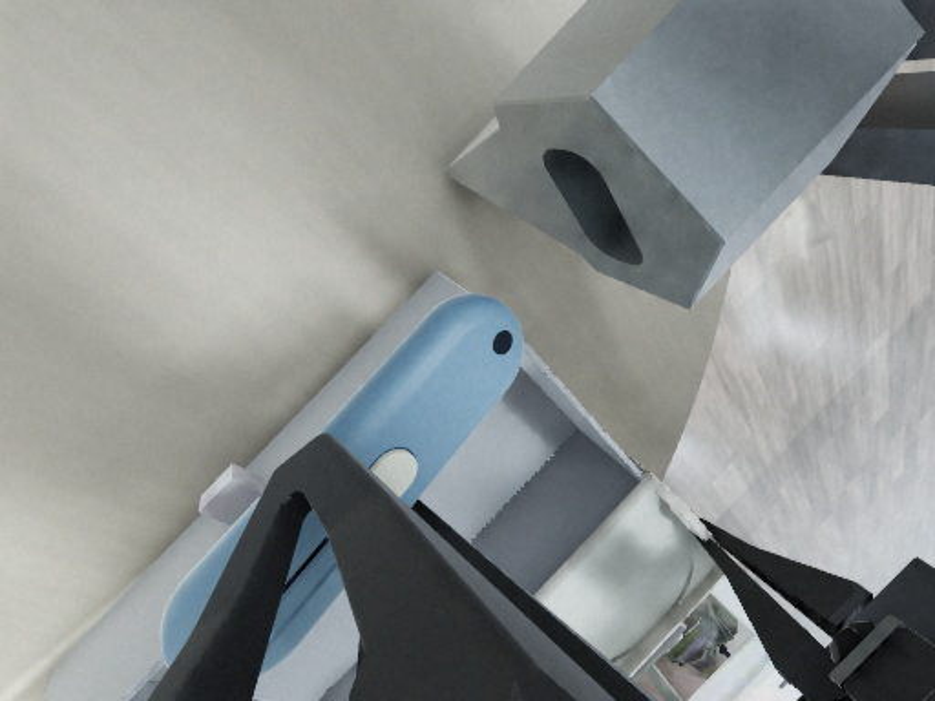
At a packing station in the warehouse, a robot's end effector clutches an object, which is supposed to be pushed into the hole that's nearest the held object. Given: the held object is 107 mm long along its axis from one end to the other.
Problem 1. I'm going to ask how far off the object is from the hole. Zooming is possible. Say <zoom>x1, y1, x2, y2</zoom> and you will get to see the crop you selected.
<zoom>130, 70, 680, 620</zoom>
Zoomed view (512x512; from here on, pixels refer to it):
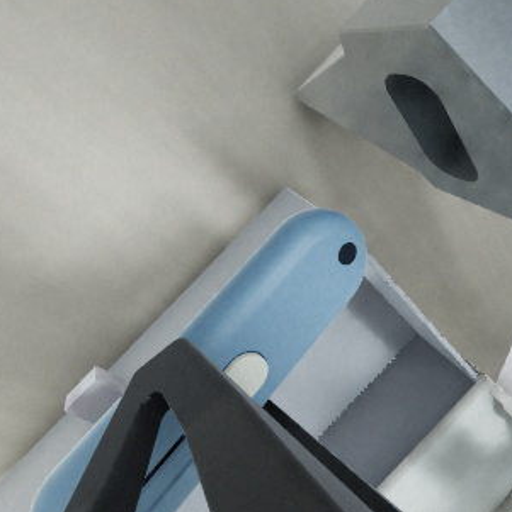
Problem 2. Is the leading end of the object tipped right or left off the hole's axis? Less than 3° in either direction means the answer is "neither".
neither
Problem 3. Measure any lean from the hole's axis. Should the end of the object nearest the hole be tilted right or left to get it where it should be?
right
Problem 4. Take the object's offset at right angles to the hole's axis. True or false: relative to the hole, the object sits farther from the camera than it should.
True
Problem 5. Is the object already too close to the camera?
No
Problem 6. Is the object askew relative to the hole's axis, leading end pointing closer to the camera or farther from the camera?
Farther
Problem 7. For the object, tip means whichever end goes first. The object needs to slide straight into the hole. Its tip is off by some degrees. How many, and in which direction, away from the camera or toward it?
13 degrees, away from the camera.
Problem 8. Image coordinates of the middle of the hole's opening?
(432, 131)
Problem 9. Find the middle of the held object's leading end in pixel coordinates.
(351, 223)
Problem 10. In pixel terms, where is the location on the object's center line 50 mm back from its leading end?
(229, 363)
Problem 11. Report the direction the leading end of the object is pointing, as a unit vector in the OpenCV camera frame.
[0.64, -0.74, 0.22]
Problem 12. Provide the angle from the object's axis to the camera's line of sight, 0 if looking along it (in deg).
70°
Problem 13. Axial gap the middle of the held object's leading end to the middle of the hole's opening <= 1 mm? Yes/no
No
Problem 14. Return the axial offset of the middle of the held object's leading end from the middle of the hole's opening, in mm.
29.7 mm
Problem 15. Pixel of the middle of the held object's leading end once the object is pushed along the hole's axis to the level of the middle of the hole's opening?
(423, 147)
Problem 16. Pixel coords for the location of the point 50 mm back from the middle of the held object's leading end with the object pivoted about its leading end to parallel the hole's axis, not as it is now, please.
(229, 351)
